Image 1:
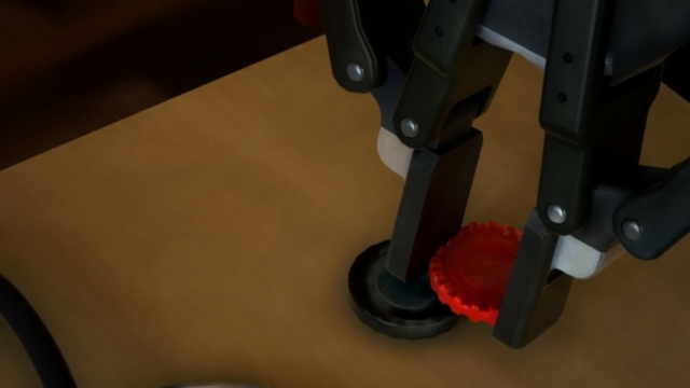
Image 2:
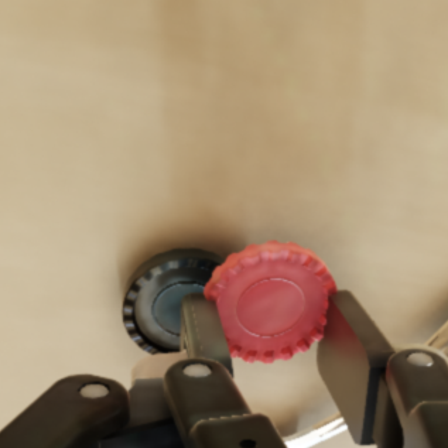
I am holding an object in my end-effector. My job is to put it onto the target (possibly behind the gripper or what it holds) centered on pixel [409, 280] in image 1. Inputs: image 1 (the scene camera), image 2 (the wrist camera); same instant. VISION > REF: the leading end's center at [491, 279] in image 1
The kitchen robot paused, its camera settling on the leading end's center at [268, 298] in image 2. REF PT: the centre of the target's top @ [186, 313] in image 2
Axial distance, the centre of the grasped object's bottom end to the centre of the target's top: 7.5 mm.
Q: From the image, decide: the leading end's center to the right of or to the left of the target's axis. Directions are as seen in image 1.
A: Right
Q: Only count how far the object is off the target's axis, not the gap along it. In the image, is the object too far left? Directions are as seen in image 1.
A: No
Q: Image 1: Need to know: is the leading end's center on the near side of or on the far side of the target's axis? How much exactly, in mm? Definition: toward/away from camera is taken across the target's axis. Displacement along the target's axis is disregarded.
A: 2.3 mm to the near side
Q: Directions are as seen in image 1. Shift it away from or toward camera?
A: Away
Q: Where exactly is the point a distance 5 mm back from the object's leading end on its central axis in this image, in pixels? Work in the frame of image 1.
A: [493, 265]
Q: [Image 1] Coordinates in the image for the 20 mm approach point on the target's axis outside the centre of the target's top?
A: [416, 225]
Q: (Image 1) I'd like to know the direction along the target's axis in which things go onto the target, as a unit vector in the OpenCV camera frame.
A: [-0.06, 0.72, 0.69]
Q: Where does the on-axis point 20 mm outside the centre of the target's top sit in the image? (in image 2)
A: [193, 363]
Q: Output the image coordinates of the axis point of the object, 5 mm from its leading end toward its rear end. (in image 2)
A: [272, 310]
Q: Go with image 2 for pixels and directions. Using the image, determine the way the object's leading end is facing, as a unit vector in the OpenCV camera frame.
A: [-0.05, -0.51, 0.86]
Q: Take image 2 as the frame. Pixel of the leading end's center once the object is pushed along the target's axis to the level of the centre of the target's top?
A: [262, 281]
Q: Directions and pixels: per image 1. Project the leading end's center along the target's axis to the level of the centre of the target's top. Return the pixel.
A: [487, 299]
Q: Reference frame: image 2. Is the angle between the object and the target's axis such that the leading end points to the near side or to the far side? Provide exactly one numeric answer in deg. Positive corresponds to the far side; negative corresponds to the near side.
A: 0
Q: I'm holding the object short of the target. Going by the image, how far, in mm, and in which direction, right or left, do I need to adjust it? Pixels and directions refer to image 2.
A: 20.3 mm, left
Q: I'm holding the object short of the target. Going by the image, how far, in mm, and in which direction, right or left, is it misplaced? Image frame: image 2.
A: 20.3 mm, right
